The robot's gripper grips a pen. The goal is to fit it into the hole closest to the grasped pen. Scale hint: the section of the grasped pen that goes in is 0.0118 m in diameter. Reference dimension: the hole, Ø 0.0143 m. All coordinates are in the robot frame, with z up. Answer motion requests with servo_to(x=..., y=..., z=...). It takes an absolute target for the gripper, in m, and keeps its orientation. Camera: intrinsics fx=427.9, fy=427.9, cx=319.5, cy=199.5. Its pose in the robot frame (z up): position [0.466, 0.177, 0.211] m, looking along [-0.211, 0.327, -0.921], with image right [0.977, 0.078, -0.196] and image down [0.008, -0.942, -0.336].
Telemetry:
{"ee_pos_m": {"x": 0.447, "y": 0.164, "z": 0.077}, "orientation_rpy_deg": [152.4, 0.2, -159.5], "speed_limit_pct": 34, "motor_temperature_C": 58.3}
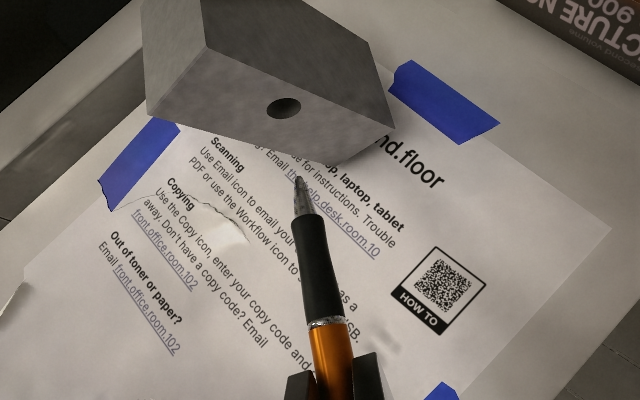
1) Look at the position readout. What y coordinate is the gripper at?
0.164

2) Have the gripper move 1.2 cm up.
servo_to(x=0.447, y=0.164, z=0.089)
